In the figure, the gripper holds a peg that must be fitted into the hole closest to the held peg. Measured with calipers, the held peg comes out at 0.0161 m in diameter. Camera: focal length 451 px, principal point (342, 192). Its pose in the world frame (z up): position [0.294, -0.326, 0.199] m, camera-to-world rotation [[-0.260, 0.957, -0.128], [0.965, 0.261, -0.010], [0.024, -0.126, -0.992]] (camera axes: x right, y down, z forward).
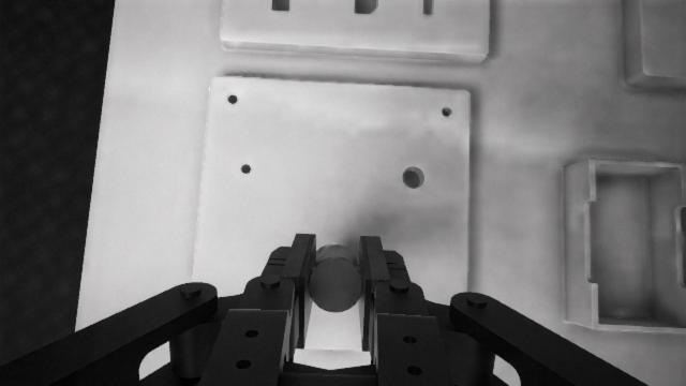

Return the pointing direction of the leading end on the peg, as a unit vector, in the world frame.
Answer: [-0.09, 0.00, -1.00]

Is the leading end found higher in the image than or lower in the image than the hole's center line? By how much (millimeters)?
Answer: higher, 0.2 mm

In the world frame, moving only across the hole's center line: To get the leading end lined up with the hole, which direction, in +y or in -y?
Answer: -y

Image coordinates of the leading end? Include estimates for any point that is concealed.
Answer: (337, 265)

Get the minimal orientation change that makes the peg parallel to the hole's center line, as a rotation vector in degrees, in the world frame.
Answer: [0, -5, 0]

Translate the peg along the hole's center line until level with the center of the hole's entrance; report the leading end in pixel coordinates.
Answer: (337, 264)

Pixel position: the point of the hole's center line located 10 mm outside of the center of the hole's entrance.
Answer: (332, 266)

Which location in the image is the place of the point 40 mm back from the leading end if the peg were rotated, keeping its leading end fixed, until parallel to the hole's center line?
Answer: (338, 269)

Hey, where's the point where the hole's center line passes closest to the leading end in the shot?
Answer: (332, 265)

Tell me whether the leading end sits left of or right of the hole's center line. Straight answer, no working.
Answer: right

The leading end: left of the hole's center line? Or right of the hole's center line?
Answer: right

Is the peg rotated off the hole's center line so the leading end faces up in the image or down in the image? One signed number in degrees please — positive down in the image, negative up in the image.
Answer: -4.8

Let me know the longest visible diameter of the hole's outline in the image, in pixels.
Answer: 43 px

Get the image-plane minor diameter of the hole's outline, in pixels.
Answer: 42 px

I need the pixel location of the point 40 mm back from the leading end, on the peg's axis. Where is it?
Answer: (335, 280)
